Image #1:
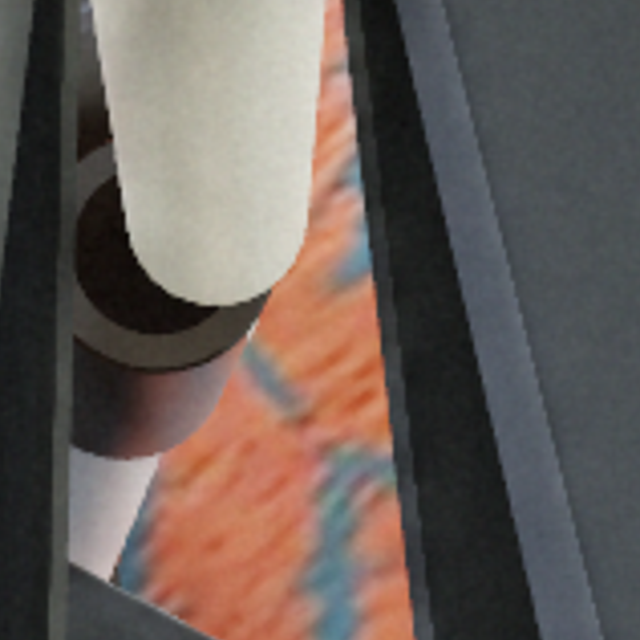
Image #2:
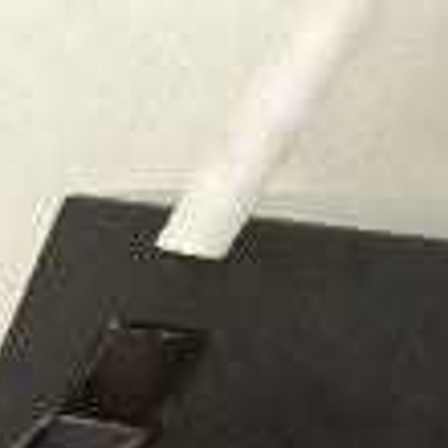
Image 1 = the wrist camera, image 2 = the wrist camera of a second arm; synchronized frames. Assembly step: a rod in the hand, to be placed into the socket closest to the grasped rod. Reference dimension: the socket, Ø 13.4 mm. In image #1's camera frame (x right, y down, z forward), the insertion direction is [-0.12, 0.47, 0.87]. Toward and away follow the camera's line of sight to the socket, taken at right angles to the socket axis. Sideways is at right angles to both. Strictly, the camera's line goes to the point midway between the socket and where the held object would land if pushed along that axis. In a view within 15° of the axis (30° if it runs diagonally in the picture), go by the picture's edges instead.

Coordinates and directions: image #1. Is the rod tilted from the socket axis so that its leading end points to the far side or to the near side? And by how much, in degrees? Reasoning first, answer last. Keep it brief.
If it were straight, the rod would be seen about 17° from end-on
It's seen about 14° from end-on
Its top leans 17 - 14 = 3° to the near side, so its leading end points to the far side
=> far side, 3 deg

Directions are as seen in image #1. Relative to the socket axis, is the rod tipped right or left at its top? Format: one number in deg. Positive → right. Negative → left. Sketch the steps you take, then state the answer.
Leading end at [217, 214]
30 mm back along its center line: [212, 93]
If it were straight, that would be at [261, 80]
The difference has a component of 43.2 px left
At about 15.64 px/mm, that's 43.2 / 15.64 = 2.8 mm
Its top leans asin(2.8 / 30) = 5° that way, so its leading end points right
=> -5

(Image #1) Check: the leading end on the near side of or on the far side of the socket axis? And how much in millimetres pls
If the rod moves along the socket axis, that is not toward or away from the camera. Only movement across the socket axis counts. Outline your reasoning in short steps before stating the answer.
Image #1: leading end at [217, 214], socket at [157, 249]
Image #2: leading end at [188, 250], socket at [160, 329]
Let g be the gap along the axis, d the offset away from image #1's camera, and s the offset to the right in image #1
s ≈ 3.6 mm
In image #1 it looks 3.6 mm out along the axis: 0.28 g + 0.96 d - 0.03 s = 3.6
In image #2 it looks 15.8 mm out along the axis: 0.99 g - 0.08 d + 0.08 s = 15.8
Solving: g = 15.6 mm, d = -0.7 mm
=> near side, 0.7 mm
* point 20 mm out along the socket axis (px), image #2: [211, 229]
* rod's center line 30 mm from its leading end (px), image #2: [292, 84]
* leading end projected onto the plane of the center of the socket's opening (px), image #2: [150, 326]
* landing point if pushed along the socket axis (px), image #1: [198, 270]
